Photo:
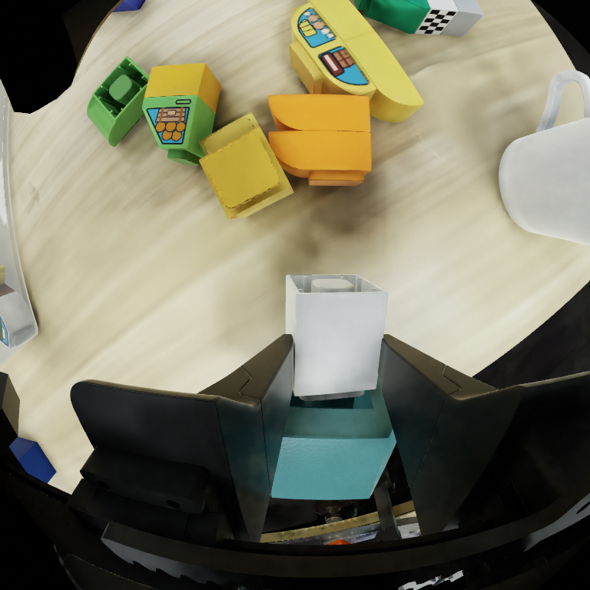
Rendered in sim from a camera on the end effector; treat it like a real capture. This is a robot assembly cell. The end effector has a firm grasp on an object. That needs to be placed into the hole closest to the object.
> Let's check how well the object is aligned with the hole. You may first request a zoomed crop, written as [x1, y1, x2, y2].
[240, 240, 420, 420]
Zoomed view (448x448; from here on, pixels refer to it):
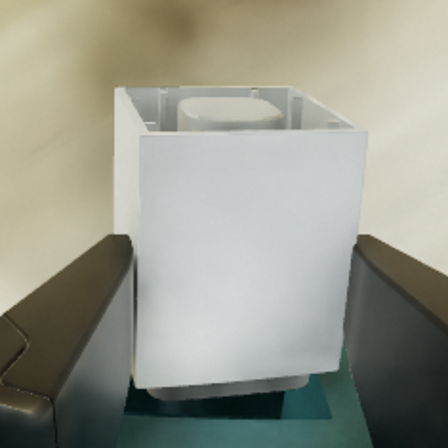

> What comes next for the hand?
Twist the object 9.3° clockwise, as seen from its tail end. Then guide it straight in.

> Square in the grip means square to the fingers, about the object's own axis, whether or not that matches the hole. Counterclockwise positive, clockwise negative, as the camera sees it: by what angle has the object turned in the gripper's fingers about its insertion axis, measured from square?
9.8°

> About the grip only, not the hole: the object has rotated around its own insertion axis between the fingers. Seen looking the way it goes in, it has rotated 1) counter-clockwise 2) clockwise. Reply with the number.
1

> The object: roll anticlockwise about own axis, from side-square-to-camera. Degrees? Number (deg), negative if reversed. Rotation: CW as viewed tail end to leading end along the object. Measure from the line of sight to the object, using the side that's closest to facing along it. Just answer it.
15.0

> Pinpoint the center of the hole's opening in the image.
[213, 357]

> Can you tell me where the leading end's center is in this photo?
[215, 354]

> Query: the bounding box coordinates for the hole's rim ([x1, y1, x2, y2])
[103, 305, 333, 419]

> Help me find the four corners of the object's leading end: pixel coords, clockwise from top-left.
[129, 321], [267, 312], [314, 388], [150, 404]

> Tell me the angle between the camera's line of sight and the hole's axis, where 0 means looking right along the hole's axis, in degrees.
58.0

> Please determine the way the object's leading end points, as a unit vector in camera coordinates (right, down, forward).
[-0.02, 0.97, 0.26]

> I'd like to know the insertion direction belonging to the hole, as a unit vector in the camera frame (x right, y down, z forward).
[-0.04, 0.96, 0.27]

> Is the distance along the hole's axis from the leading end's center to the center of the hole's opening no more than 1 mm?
yes

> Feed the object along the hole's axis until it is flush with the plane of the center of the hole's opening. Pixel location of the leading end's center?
[215, 358]

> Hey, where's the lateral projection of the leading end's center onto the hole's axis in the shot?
[214, 353]

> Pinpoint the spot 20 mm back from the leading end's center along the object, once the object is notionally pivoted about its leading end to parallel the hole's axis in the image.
[226, 248]
